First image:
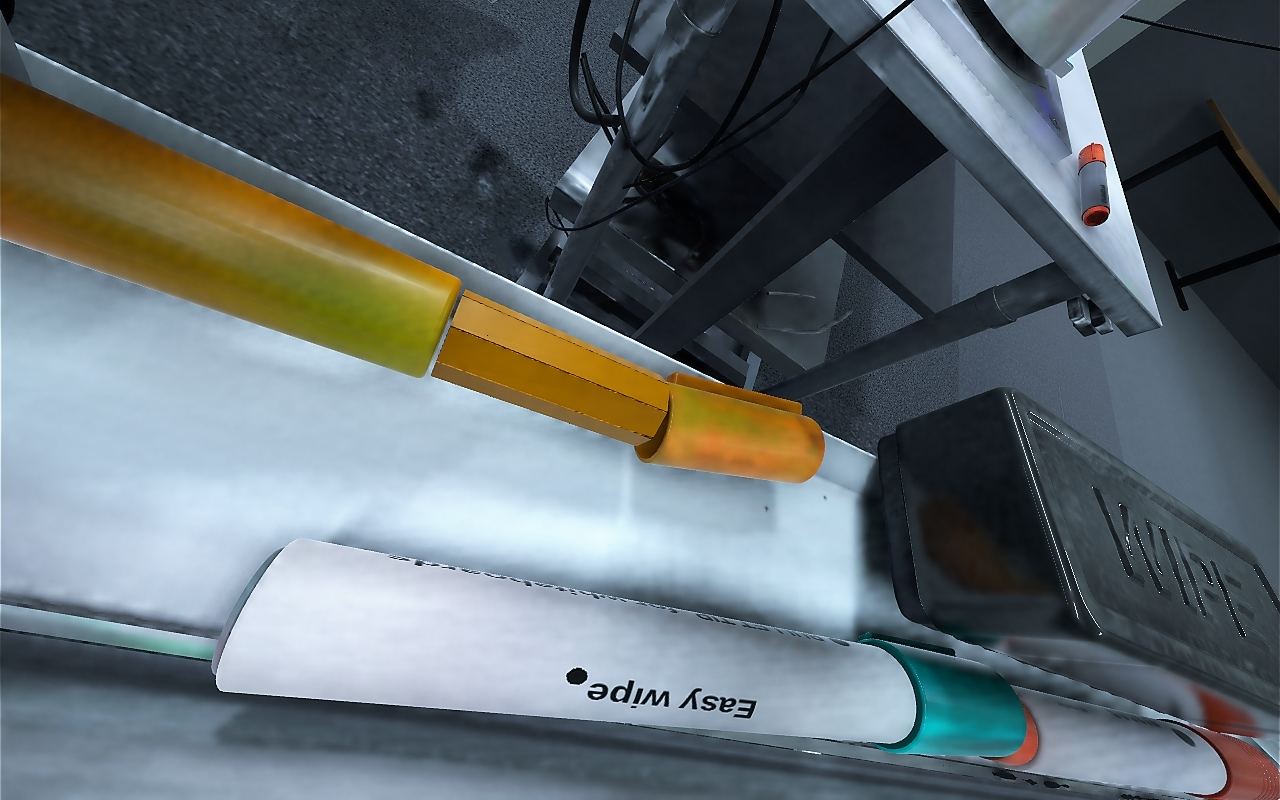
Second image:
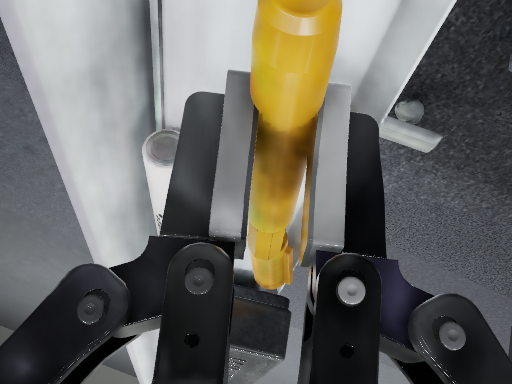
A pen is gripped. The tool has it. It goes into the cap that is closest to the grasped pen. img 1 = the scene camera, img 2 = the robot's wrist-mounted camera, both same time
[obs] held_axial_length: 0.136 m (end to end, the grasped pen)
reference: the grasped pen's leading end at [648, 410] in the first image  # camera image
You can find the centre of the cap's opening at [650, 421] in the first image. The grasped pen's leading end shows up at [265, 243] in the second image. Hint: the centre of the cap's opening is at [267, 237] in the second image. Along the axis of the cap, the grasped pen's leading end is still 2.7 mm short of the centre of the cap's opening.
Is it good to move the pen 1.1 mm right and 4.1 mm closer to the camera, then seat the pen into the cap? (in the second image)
No. That move goes the wrong way. Swing the pen's back end 4° left and 8° farther from the camera, pivoting on its leading end. Shift the pen 1.1 mm right and 4.1 mm farther from the camera. Then guide it straight in.
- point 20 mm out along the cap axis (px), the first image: [549, 400]
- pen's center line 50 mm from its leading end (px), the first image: [334, 287]
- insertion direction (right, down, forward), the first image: [0.90, 0.20, 0.39]
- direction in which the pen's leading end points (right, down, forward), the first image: [0.84, 0.33, 0.43]
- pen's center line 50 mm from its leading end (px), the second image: [272, 194]
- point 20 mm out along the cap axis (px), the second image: [265, 213]
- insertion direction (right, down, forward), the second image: [0.05, 0.51, 0.86]
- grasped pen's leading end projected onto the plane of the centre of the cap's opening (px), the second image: [265, 246]
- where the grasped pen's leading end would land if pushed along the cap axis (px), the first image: [660, 413]
